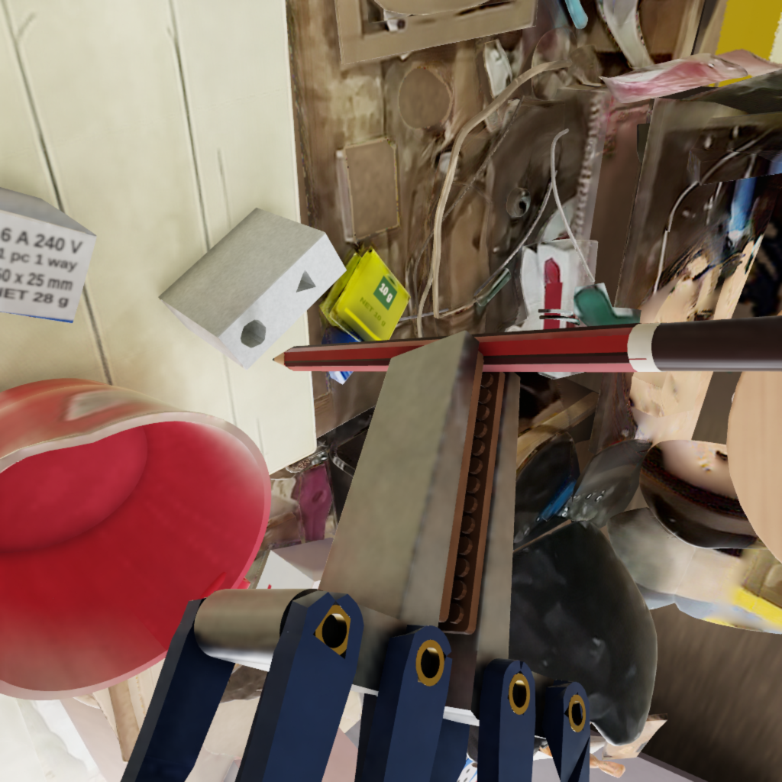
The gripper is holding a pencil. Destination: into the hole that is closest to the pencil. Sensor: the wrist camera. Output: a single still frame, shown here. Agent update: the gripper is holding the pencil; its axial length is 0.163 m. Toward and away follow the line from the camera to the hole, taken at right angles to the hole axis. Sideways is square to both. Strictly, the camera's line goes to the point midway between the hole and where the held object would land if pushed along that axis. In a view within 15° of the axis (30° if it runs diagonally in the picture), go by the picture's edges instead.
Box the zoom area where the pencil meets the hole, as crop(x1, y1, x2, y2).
crop(200, 300, 320, 420)
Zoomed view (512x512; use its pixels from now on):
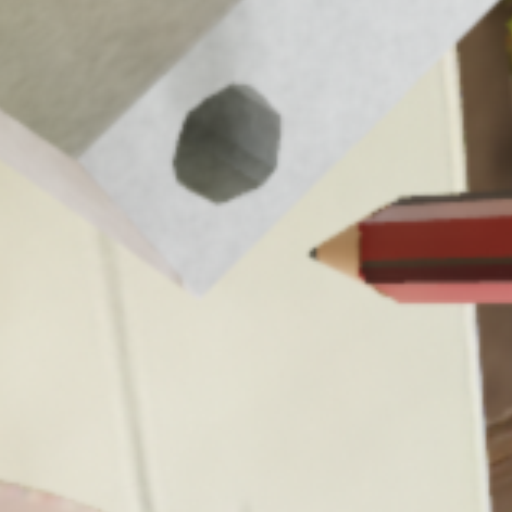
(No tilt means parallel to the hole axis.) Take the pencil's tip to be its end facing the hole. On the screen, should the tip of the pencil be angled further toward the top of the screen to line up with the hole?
Yes
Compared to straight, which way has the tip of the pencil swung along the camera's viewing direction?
Away from the camera
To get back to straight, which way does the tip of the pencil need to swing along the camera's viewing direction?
Toward the camera
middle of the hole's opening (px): (229, 145)
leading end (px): (311, 253)
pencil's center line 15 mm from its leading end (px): (398, 251)
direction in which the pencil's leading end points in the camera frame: [-0.61, -0.03, 0.80]
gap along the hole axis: 1.7 cm
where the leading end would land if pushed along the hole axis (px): (201, 182)
